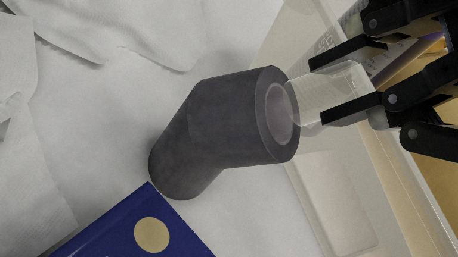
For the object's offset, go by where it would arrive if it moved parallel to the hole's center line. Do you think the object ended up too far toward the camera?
No
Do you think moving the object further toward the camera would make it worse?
No
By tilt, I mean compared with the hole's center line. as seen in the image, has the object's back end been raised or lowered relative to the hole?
it's been raised.
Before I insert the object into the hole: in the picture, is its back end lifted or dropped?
Lifted
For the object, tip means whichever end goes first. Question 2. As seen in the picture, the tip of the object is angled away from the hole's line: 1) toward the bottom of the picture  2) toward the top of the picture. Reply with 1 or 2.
1
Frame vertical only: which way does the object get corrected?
Toward the bottom
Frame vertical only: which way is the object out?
Toward the top
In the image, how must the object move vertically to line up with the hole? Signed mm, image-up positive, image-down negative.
-4 mm
